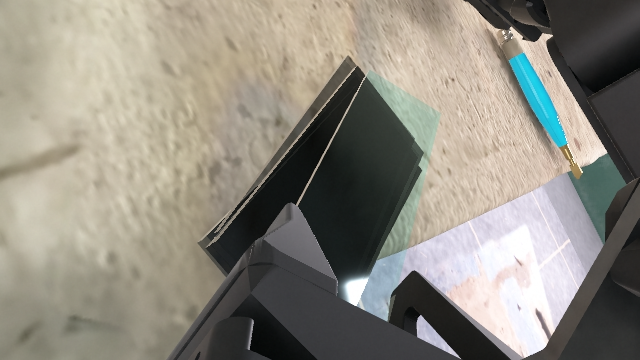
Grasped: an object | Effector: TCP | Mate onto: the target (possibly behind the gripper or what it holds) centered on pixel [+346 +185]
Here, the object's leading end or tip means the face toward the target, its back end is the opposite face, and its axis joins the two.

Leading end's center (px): (373,170)
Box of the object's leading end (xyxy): [277, 74, 436, 324]
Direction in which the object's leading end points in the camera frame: [-0.53, 0.57, 0.63]
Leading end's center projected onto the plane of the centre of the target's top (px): (352,181)
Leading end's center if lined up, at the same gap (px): (367,174)
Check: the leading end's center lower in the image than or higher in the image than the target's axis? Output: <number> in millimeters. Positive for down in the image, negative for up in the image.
-0.6
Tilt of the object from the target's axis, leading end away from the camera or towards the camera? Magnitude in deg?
3° away
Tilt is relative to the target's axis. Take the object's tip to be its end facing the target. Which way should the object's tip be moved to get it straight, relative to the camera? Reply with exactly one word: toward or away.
toward
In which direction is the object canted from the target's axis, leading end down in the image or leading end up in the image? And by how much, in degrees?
14° down
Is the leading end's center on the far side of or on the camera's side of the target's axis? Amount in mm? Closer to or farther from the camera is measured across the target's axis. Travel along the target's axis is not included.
6.0 mm to the far side
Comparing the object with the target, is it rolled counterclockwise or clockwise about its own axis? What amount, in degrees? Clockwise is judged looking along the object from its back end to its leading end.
4° counterclockwise
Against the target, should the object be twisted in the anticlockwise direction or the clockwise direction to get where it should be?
clockwise
